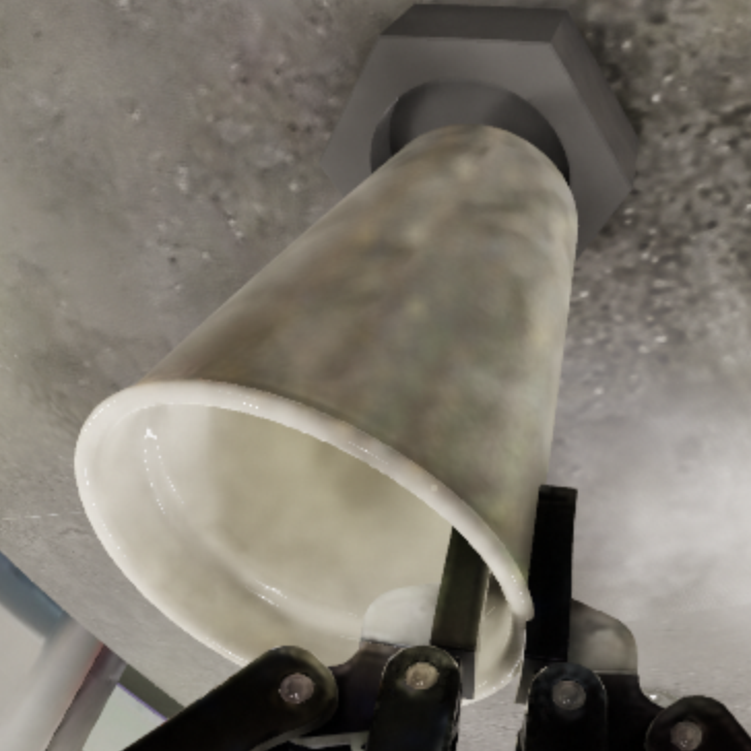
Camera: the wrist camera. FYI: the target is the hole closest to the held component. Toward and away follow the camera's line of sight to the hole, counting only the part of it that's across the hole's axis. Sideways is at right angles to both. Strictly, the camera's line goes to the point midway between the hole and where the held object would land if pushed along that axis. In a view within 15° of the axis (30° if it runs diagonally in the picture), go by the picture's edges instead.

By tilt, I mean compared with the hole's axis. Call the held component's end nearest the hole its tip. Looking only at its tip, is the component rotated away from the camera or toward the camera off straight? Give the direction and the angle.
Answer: Away from the camera, 3°

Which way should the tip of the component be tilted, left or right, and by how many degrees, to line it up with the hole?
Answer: Left, 2 degrees

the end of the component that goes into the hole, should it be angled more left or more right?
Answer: left
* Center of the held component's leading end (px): [478, 216]
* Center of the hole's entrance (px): [467, 174]
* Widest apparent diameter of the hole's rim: 206 px
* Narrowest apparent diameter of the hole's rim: 175 px
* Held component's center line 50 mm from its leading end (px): [433, 299]
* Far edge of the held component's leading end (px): [441, 288]
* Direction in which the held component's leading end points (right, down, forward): [0.21, -0.46, 0.86]
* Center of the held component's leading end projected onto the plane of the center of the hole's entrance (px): [496, 177]
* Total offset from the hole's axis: 10.4 mm
